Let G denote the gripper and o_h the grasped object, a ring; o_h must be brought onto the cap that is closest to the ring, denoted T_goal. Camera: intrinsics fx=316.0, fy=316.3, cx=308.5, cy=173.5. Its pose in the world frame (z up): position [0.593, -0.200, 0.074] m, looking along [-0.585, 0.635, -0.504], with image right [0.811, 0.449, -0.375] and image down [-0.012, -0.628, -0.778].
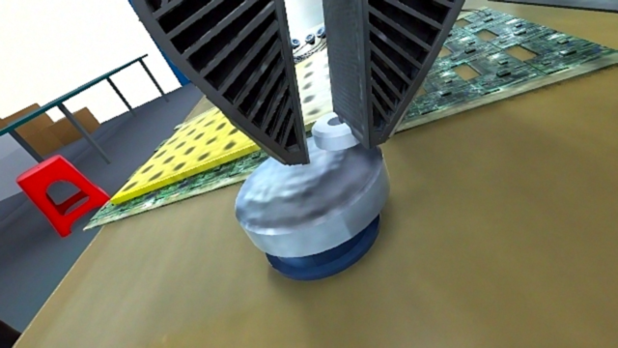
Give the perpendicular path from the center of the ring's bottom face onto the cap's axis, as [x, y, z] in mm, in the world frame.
[-10.0, -10.5, 0.0]
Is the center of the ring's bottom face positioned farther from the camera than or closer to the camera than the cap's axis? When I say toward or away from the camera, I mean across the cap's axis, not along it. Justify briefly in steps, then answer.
Lower end at [341, 136], cap at [303, 173]
Gap along the axis ≈ 5.1 mm
Pushed straight on, it lands at [347, 150]
Its miss has a component of 3.3 px farther from the camera
Scale that way ≈ 1.67 px/mm
Offset = 3.3 / 1.67 = 2.0 mm
Answer: farther
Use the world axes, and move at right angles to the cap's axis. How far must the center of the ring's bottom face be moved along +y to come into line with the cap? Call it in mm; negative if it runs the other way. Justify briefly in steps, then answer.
Move right ≈ -14.4 mm, along [0.78, 0.62, 0.00]
Move farther from the camera ≈ -2.0 mm, along [-0.62, 0.78, 0.00]
y: -14.4 × 0.62 + -2.0 × 0.78 = -10.5 mm
Answer: -10.5
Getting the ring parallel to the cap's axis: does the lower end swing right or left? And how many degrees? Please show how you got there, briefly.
Lower end at [341, 136]
10 mm back along its center line: [333, 104]
If it were straight, that would be at [329, 105]
The difference has a component of 4.2 px right
At about 3.7 px/mm, that's 4.2 / 3.7 = 1.1 mm
Its rear end leans asin(1.1 / 10) = 6° that way, so its lower end points left
Answer: 6 degrees right
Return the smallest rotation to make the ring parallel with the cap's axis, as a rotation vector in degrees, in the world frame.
[4, -5, 0]
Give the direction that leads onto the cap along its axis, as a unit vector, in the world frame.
[0.00, 0.00, -1.00]
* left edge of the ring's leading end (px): [315, 144]
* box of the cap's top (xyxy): [233, 130, 381, 231]
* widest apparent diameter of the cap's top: 161 px
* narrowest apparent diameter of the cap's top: 81 px
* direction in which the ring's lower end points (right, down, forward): [0.27, 0.81, 0.52]
